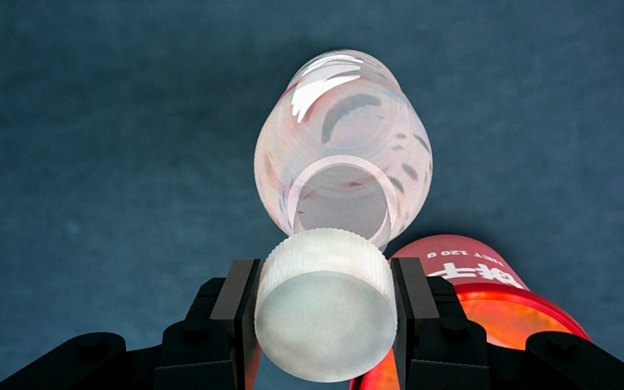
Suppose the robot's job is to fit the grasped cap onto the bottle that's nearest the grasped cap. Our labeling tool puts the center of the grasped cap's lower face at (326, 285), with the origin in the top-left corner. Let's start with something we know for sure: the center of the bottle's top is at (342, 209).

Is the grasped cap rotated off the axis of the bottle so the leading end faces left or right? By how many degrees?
1 degree left

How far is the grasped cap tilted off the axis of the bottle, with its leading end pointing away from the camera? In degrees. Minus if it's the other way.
-11

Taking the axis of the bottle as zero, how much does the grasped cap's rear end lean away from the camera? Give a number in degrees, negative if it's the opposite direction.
11

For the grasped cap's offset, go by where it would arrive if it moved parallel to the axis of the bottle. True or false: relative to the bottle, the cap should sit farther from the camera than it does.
False

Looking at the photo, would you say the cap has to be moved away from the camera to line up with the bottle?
No

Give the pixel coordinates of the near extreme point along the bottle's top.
(344, 154)

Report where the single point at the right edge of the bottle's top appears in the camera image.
(398, 211)

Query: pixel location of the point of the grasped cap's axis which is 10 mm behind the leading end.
(325, 309)

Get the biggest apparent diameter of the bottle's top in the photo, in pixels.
112

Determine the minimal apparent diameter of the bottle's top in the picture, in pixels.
105

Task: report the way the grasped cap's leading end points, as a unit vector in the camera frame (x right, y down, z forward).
[0.03, -0.45, 0.89]

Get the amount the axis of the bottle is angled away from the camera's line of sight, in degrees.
17

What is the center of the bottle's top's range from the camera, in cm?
20.4 cm

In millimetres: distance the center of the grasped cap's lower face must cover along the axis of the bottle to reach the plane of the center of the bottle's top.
34.1 mm

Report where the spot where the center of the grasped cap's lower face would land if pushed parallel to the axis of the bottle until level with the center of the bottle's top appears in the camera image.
(329, 238)
